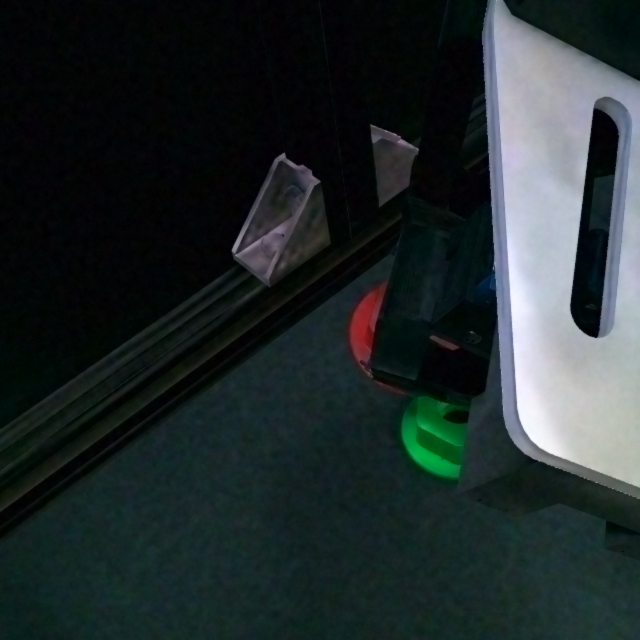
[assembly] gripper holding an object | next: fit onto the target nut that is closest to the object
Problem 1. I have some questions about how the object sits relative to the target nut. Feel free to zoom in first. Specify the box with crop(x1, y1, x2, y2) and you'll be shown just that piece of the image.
crop(240, 190, 540, 490)
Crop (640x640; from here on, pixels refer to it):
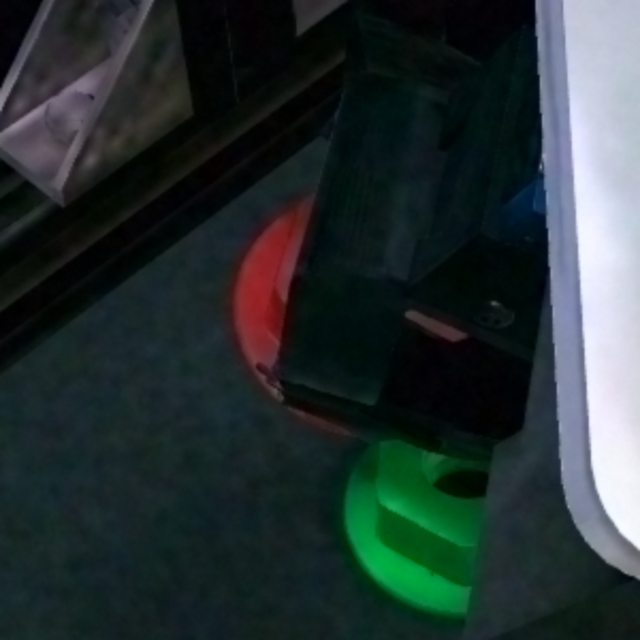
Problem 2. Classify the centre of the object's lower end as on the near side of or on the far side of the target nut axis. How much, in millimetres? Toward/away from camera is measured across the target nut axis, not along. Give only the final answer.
Far side, 6.2 mm
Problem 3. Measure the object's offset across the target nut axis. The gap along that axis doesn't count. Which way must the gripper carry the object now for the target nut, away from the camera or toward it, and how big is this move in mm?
Toward the camera, 6.2 mm.
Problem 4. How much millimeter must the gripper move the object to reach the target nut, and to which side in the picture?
11.7 mm to the right
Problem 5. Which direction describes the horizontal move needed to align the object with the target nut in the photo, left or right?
Right
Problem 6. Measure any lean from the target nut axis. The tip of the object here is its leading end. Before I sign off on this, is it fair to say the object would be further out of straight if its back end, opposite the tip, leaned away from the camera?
No
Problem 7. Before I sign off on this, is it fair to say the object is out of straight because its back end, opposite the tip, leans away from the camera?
No
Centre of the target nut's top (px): [467, 458]
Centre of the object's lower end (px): [369, 315]
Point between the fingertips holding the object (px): [335, 281]
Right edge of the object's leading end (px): [505, 319]
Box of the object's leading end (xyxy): [233, 197, 505, 440]
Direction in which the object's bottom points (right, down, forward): [-0.03, 0.47, 0.88]
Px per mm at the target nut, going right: 7.7
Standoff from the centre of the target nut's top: 23.1 mm
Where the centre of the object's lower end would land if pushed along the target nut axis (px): [377, 423]
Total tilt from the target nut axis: 15 deg
